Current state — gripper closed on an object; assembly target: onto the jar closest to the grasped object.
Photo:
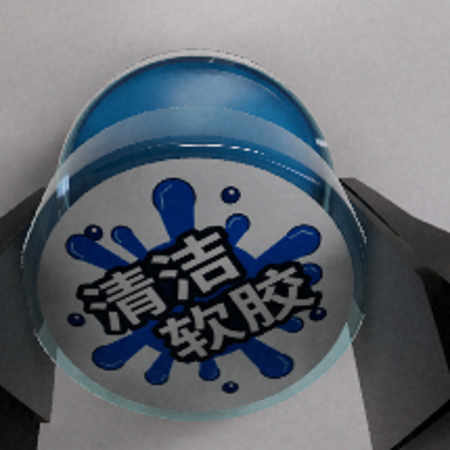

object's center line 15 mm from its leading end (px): (196, 300)
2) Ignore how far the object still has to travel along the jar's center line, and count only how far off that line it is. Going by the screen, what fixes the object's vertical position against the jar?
Bring it higher
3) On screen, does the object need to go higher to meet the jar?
Yes
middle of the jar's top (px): (196, 197)
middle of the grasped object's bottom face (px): (195, 257)
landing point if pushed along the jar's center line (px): (195, 239)
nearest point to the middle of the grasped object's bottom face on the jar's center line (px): (196, 211)
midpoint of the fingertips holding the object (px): (193, 178)
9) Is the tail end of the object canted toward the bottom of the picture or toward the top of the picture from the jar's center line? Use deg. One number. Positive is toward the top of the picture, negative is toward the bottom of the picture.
-14
